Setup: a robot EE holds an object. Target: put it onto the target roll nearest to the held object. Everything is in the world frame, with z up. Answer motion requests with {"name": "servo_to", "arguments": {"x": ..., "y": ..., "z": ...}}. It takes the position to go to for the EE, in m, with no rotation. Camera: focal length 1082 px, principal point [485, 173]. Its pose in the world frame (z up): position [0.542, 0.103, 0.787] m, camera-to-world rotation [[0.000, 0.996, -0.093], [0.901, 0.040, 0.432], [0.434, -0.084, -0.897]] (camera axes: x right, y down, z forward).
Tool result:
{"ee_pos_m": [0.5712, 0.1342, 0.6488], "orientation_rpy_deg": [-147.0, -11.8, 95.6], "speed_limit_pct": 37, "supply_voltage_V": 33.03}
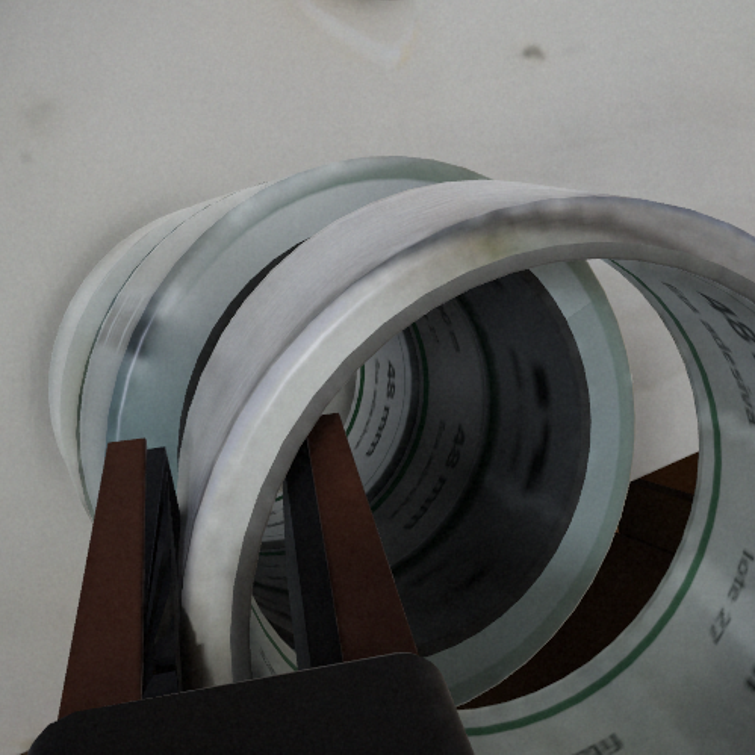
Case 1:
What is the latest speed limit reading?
37%

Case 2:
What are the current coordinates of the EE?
[0.5712, 0.1342, 0.6488]

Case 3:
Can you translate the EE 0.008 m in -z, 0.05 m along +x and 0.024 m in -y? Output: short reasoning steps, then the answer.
Now at [0.5712, 0.1342, 0.6488]
Move by [0.0500, -0.0240, -0.0080]
x: 0.5712 + 0.0500 = 0.6212
y: 0.1342 - 0.0240 = 0.1102
z: 0.6488 - 0.0080 = 0.6408
Answer: {"name": "servo_to", "arguments": {"x": 0.6212, "y": 0.1102, "z": 0.6408}}
